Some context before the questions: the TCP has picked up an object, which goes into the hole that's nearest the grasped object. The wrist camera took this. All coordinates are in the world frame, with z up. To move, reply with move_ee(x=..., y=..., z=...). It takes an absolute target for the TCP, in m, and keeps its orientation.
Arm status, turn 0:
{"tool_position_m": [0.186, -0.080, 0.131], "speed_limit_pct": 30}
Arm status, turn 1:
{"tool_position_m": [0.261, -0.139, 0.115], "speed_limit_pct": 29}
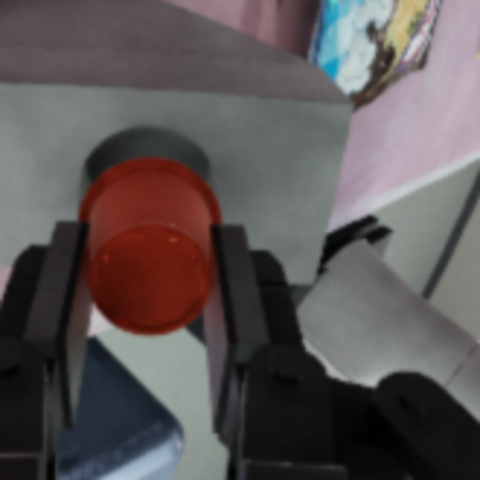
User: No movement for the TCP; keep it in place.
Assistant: move_ee(x=0.261, y=-0.139, z=0.115)
